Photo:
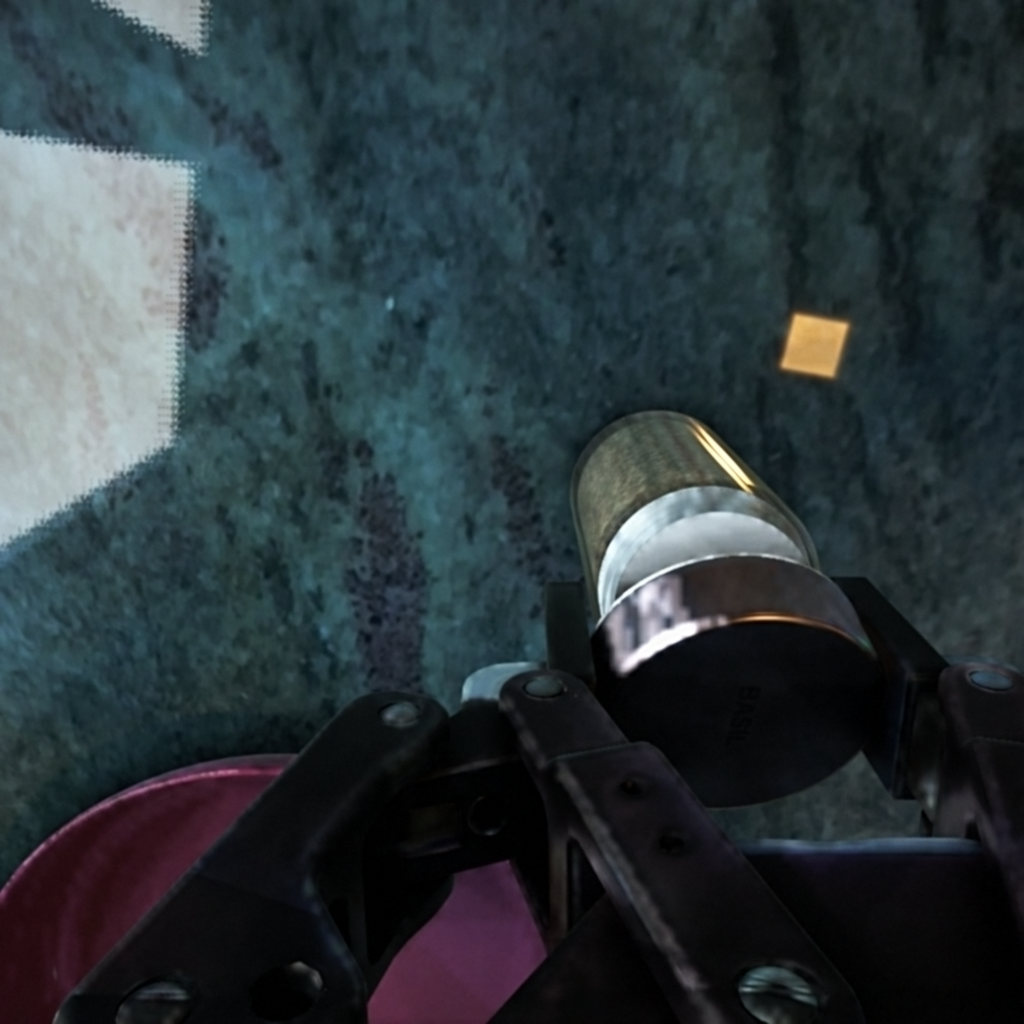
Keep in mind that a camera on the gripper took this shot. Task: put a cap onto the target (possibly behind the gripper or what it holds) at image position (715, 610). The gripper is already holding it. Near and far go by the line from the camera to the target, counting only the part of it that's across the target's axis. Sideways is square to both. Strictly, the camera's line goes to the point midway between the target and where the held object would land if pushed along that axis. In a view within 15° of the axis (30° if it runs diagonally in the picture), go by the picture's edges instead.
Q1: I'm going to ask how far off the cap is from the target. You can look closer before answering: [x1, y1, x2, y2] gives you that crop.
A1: [480, 430, 910, 860]
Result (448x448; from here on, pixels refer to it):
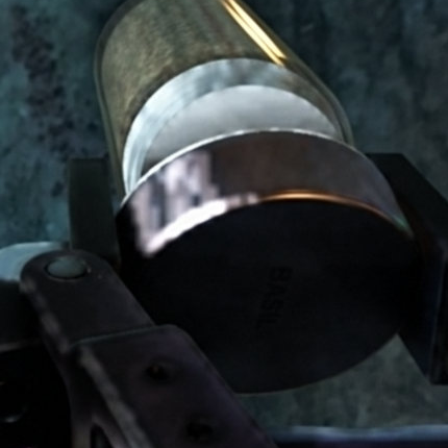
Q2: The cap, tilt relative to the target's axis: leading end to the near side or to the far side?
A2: Near side
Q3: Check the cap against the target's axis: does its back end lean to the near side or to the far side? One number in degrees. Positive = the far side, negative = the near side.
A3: 19
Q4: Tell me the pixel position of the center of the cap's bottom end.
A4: (249, 236)
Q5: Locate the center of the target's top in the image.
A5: (245, 187)
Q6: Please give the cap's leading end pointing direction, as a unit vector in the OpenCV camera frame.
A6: [-0.03, -0.60, 0.80]
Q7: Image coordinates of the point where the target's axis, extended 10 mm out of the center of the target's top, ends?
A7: (257, 211)
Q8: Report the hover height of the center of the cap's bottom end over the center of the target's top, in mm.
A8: 17
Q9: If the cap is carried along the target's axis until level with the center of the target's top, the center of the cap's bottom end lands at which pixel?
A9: (229, 192)
